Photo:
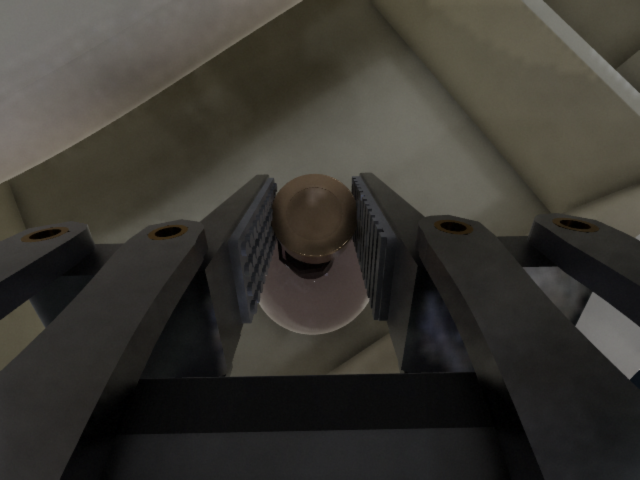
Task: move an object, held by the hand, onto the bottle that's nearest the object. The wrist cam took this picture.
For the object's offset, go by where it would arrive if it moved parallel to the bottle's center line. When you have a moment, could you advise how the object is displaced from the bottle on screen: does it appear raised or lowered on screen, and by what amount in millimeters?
Raised, 7 mm
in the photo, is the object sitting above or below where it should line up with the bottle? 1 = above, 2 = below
1
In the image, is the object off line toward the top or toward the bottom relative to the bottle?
Toward the top
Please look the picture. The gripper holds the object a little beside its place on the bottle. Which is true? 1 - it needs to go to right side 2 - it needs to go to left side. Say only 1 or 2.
2
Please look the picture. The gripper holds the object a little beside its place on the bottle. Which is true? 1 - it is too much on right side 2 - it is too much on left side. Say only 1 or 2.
1
